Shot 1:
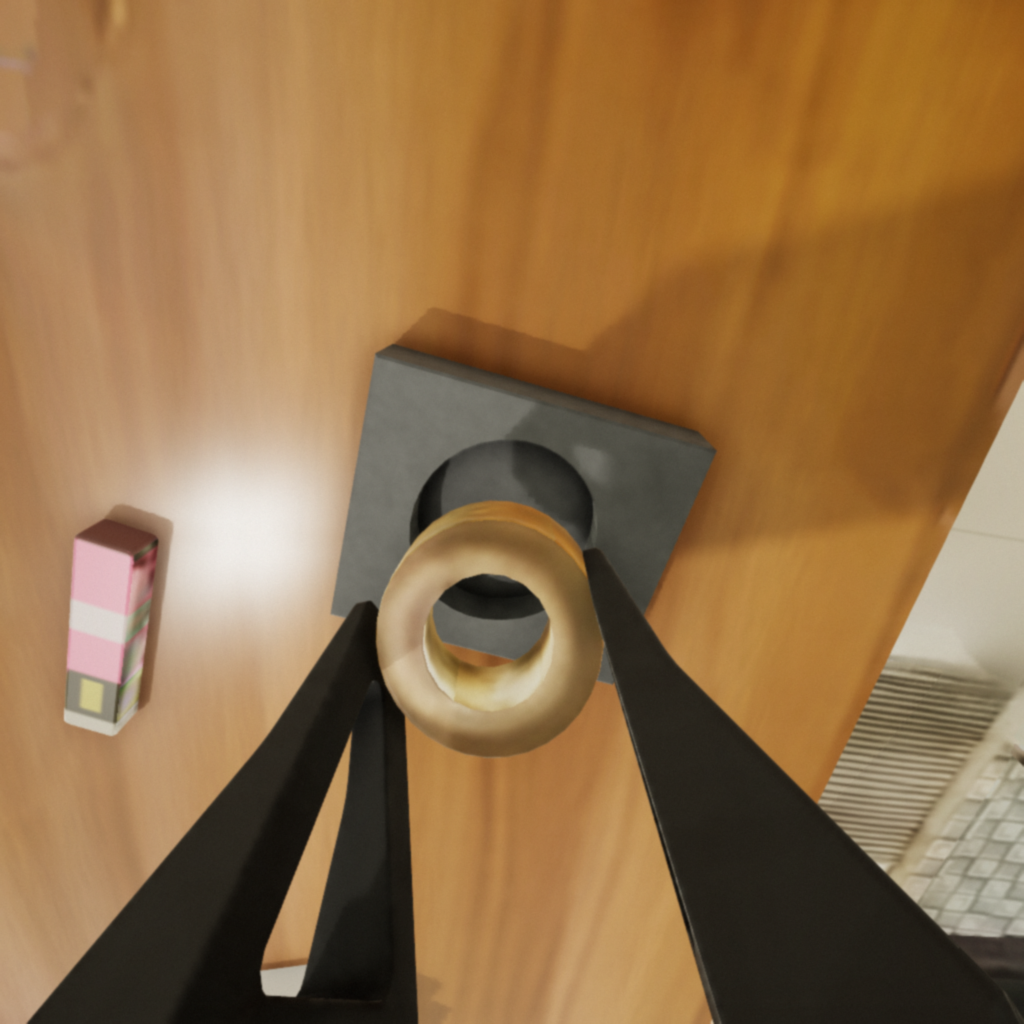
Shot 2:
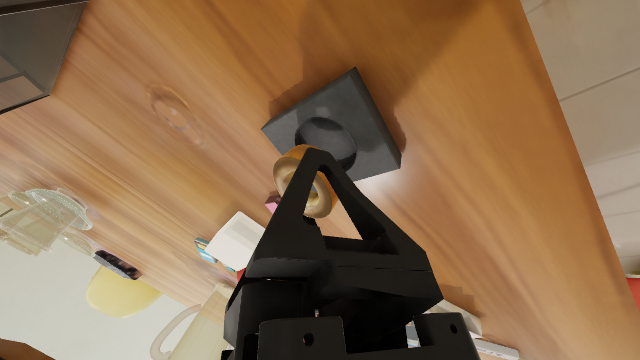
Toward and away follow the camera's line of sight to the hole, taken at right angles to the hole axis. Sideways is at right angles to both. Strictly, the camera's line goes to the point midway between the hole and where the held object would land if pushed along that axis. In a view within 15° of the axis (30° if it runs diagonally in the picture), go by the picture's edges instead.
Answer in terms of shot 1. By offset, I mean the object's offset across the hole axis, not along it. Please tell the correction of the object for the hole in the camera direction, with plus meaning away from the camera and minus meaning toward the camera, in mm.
-2.7 mm
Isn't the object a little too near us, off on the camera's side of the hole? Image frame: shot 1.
No
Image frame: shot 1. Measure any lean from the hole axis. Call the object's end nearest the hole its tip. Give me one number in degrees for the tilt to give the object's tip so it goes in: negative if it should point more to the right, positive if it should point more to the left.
+4°
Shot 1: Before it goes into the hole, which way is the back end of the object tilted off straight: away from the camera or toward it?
The back end is tilted 11° toward the camera.
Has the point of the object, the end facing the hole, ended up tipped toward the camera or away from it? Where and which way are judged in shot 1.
Away from it
